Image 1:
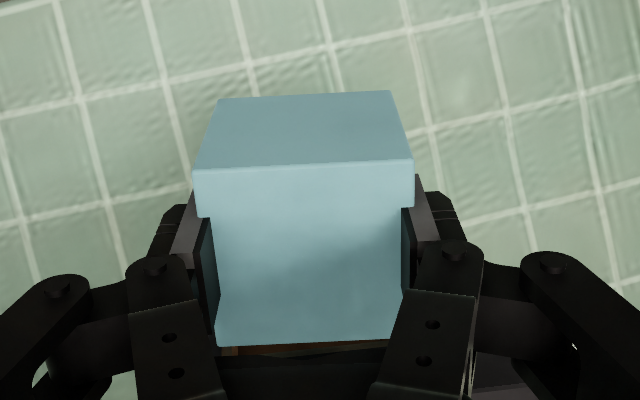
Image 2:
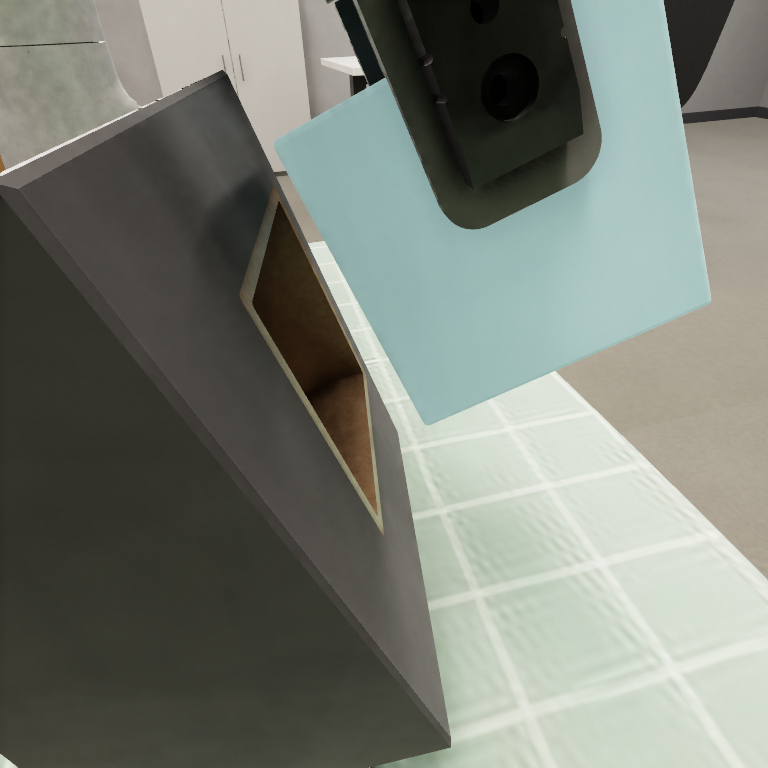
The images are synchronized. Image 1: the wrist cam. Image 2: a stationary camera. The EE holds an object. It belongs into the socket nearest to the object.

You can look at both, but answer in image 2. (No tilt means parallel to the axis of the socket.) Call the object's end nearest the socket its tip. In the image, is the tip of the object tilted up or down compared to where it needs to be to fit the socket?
down
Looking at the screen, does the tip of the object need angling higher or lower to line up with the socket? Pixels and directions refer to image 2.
Higher
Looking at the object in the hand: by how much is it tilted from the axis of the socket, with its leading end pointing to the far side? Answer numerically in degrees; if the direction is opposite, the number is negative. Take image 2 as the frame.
1
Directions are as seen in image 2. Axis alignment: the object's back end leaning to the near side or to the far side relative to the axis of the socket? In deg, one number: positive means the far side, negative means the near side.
-1
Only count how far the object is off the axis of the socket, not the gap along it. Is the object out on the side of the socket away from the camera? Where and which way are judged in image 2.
No
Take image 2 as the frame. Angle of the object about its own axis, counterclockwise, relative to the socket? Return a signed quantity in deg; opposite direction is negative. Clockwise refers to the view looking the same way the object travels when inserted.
-7
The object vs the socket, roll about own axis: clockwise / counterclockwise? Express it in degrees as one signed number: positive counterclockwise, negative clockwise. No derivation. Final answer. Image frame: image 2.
-7
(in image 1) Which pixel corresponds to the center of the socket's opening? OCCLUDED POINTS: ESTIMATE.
(313, 301)
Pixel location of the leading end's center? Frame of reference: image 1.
(313, 287)
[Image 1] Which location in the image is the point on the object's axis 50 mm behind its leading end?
(303, 127)
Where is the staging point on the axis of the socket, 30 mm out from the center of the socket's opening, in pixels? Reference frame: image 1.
(308, 215)
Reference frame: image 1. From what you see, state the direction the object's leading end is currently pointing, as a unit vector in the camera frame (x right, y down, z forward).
[0.05, 0.89, 0.46]
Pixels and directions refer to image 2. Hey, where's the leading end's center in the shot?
(357, 262)
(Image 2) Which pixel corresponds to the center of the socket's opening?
(325, 349)
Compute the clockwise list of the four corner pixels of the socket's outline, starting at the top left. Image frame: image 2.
(278, 199), (362, 372), (378, 517), (251, 304)
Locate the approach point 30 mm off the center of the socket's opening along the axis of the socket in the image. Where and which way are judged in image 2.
(457, 301)
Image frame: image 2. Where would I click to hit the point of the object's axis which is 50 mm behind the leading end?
(602, 138)
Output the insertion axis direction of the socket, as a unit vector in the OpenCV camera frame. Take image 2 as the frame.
[-0.93, 0.33, 0.13]
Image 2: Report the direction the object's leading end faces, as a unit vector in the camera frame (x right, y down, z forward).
[-0.90, 0.41, 0.17]
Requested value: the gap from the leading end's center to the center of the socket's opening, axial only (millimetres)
13.7 mm
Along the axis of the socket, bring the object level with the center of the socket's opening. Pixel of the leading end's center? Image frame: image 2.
(294, 286)
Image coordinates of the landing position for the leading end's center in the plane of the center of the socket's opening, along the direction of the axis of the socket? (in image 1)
(315, 327)
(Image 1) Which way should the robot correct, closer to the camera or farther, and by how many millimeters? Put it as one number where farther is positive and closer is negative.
+15.6 mm
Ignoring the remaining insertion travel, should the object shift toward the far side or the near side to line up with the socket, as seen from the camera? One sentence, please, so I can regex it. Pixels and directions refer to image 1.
It should shift toward the far side.
